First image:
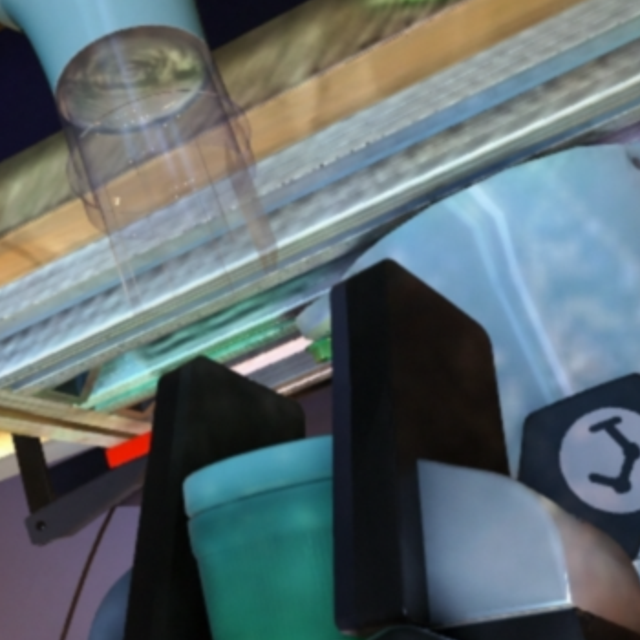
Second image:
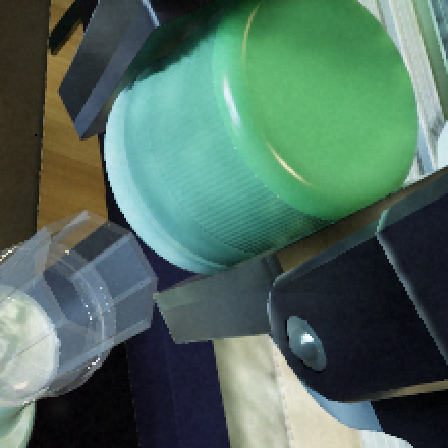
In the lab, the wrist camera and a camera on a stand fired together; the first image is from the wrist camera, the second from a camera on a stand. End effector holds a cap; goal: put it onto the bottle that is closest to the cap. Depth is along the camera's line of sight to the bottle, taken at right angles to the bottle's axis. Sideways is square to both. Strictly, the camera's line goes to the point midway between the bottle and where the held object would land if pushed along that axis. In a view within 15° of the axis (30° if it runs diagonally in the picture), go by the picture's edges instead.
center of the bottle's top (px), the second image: [98, 276]
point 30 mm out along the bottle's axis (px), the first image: [285, 514]
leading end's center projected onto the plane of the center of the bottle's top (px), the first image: [225, 268]
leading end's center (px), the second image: [199, 169]

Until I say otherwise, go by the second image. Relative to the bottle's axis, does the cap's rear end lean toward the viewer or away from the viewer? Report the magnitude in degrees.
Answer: 6.1° toward

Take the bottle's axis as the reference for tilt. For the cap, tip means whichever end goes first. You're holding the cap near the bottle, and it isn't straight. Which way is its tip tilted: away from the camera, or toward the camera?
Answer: away
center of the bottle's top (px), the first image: [204, 282]

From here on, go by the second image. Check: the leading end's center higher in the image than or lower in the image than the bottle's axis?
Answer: higher

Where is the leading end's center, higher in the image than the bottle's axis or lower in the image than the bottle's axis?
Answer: higher

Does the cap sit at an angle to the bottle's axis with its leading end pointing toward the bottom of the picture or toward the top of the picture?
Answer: up

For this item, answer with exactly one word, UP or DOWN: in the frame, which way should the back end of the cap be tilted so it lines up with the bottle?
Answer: UP
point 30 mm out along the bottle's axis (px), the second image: [240, 176]
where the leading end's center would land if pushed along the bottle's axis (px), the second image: [88, 253]
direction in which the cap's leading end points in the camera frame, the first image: [-0.20, -0.92, 0.34]
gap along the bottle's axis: 0.0250 m
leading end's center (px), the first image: [294, 460]

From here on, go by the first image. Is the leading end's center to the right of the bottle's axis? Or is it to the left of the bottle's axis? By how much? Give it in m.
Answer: 0.0030 m right
